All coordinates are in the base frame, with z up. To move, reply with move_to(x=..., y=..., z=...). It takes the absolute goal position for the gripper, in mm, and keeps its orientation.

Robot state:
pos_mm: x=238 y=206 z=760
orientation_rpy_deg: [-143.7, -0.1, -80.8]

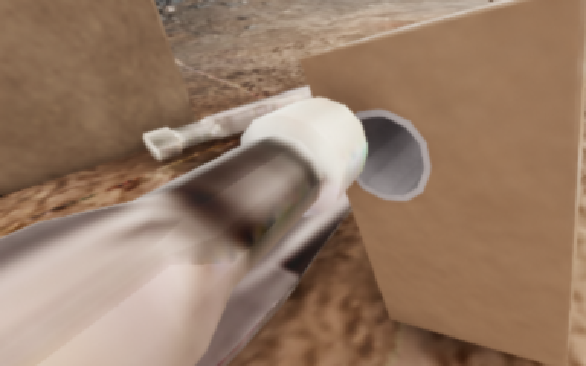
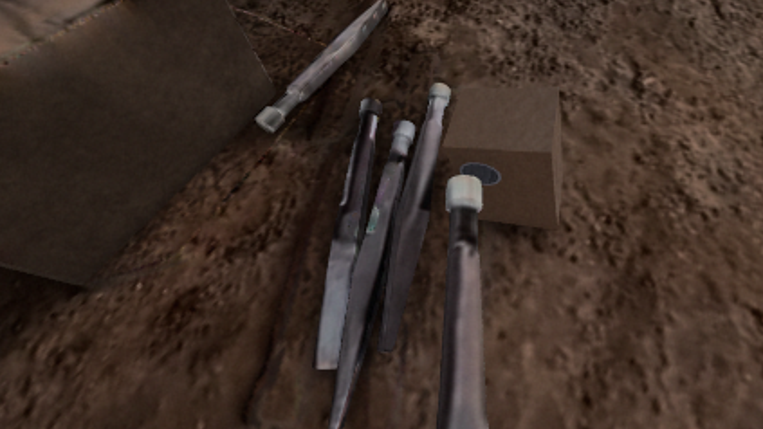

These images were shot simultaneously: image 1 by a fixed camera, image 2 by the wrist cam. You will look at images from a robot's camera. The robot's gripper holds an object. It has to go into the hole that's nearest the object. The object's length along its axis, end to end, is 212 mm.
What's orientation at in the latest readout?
[-143.7, -0.1, -80.8]
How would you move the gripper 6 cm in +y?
move_to(x=238, y=266, z=760)
